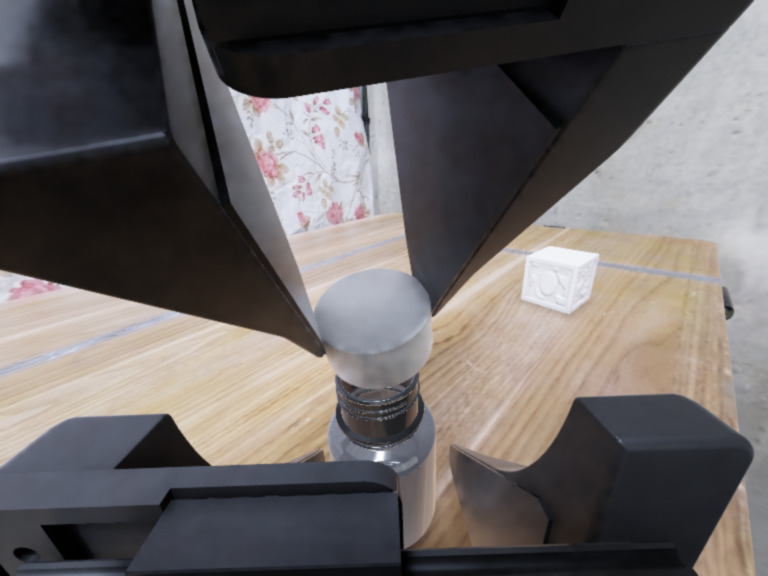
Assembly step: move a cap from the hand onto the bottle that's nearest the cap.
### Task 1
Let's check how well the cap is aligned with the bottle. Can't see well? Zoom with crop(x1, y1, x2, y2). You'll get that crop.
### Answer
crop(250, 250, 500, 500)
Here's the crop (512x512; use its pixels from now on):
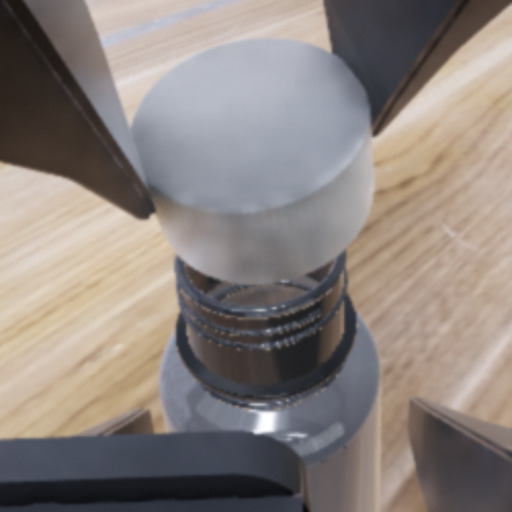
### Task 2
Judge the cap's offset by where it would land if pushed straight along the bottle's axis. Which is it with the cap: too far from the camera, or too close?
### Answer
Too close to the camera, 6.1 mm.
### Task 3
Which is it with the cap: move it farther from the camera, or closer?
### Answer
Move it farther from the camera, 6.1 mm.
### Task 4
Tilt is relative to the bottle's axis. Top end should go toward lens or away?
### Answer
away
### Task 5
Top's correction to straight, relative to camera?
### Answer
18° away from the camera.
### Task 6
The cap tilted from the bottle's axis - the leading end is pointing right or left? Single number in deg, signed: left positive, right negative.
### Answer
-5
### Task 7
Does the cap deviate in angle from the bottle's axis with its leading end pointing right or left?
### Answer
right
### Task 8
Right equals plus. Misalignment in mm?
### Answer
1.8 mm
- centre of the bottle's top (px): (259, 248)
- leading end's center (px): (264, 186)
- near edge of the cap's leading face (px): (277, 283)
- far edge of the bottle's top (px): (256, 199)
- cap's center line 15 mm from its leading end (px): (251, 126)
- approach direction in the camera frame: [0.06, 0.92, 0.39]
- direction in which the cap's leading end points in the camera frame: [0.13, 0.74, 0.65]
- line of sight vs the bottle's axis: 52°
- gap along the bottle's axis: 1.78 cm
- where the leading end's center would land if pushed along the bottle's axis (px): (271, 268)
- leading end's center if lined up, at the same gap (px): (252, 169)
